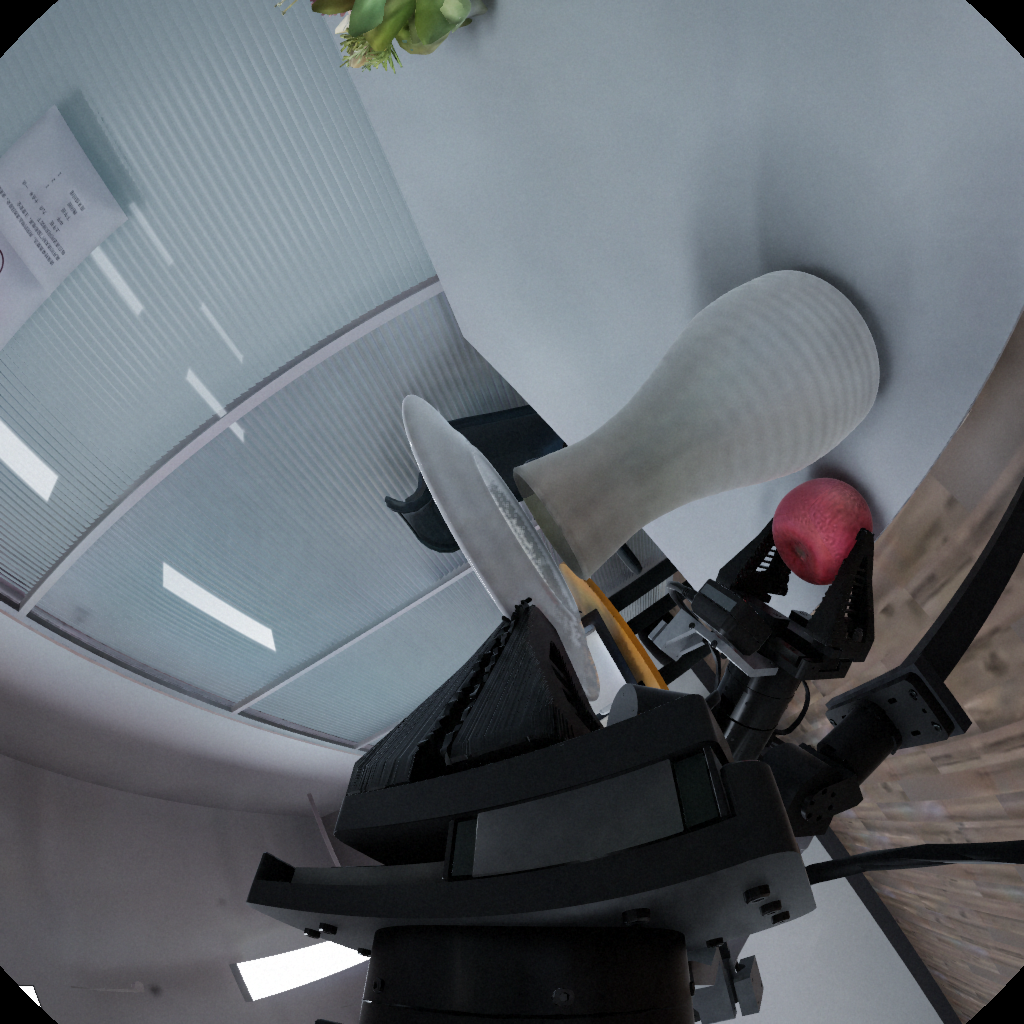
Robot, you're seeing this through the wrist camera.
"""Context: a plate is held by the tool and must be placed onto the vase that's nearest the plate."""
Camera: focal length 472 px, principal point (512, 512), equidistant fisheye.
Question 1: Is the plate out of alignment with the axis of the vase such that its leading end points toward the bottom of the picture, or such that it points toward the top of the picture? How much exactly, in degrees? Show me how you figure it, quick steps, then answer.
Leading end at (527, 532)
10 mm back along its center line: (508, 543)
If it were straight, that would be at (508, 544)
The difference has a component of 0.4 px toward the top of the picture
At about 2.25 px/mm, that's 0.4 / 2.25 = 0.2 mm
Its back end leans asin(0.2 / 10) = 1° that way, so its leading end points toward the bottom of the picture
So: 1° down

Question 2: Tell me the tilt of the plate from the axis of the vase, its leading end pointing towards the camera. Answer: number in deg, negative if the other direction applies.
10

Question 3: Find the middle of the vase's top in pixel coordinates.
(548, 525)

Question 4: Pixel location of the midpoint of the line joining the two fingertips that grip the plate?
(532, 620)

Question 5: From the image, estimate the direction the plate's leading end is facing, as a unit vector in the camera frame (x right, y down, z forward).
[0.84, -0.53, -0.11]

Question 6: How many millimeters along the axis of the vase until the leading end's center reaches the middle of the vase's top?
9.1 mm

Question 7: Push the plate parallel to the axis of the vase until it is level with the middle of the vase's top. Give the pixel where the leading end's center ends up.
(544, 520)
